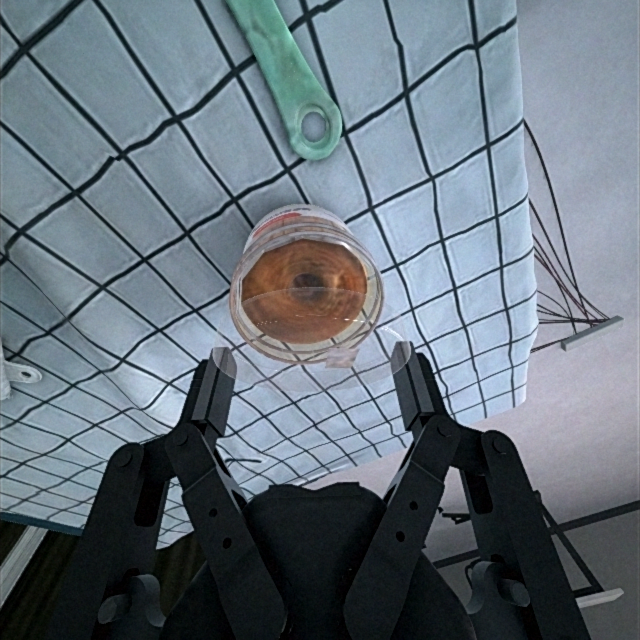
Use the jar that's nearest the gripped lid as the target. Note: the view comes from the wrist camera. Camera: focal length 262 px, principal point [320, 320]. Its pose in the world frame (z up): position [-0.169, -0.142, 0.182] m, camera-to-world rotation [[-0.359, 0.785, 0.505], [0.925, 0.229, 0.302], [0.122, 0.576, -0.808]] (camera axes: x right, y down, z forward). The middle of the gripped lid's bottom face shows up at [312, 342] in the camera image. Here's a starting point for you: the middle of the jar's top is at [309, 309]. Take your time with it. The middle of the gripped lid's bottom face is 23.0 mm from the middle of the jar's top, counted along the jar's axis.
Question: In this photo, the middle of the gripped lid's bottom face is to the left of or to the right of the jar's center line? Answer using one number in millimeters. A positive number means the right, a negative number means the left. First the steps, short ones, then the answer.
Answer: Leading end at [312, 342], jar at [309, 309]
Gap along the axis ≈ 23.0 mm
Pushed straight on, it lands at [308, 315]
Its miss has a component of 2.1 px to the left
Scale that way ≈ 1.85 px/mm
Offset = 2.1 / 1.85 = 1.1 mm
Answer: -1.1
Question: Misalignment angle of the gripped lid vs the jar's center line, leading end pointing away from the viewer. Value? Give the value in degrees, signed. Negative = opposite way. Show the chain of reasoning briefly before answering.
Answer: If it were straight, the gripped lid would be seen about 41° from end-on
It's seen about 64° from end-on
Its rear end leans 64 - 41 = 23° away from the viewer, so its leading end points toward the viewer
Answer: -23
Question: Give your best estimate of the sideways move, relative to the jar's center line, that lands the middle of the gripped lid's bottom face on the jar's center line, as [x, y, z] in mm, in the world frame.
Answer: [-3.7, -0.6, 0.0]
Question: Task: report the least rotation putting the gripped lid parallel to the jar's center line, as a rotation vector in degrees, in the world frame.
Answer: [4, -24, 0]
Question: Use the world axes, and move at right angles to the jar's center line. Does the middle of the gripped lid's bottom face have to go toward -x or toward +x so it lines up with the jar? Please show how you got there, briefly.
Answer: Move to the right ≈ 1.2 mm, along [-0.46, 0.89, 0.00]
Move away from the viewer ≈ -3.5 mm, along [0.89, 0.46, 0.00]
x: 1.2 × -0.46 + -3.5 × 0.89 = -3.7 mm
Answer: -x
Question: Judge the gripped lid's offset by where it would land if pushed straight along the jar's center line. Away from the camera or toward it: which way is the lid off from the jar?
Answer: away
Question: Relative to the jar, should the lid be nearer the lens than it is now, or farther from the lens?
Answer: Nearer
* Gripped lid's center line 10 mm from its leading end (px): [312, 362]
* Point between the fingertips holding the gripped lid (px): [313, 345]
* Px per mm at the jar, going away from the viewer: 1.6
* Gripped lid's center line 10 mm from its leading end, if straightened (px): [314, 357]
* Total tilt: 24°
